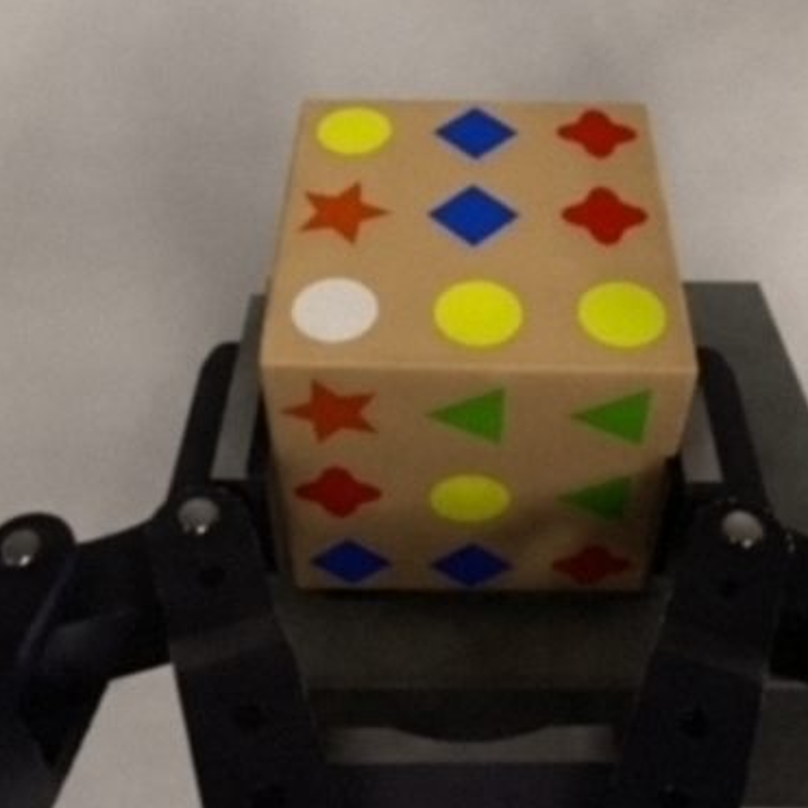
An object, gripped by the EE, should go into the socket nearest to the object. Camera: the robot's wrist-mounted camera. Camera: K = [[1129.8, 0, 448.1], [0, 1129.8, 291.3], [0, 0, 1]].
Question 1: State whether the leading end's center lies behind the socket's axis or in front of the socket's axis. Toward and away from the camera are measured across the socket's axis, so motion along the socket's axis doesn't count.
In front
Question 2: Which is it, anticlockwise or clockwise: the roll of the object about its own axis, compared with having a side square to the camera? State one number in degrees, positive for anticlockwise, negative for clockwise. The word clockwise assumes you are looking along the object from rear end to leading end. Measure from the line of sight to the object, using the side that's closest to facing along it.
+1.3
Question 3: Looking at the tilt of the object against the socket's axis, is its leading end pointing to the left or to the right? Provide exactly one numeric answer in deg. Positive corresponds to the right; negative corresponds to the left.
+0.8
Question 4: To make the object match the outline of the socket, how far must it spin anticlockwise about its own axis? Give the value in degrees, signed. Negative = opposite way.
+0.7
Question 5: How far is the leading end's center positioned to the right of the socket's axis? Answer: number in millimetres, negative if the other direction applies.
-3
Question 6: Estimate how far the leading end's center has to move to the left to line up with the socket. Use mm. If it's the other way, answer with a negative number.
-3
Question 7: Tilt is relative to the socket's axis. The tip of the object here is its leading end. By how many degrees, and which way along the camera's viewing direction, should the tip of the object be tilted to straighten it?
10.6° toward the camera
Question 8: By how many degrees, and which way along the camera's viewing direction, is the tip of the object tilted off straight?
10.6° away from the camera
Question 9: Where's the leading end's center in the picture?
(468, 451)
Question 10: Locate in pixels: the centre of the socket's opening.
(484, 472)
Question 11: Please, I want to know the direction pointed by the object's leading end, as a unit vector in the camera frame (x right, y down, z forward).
[0.00, 0.69, 0.72]
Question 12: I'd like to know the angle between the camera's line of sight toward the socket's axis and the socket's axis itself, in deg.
45.3 degrees
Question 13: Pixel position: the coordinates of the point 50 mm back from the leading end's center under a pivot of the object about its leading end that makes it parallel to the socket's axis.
(479, 200)
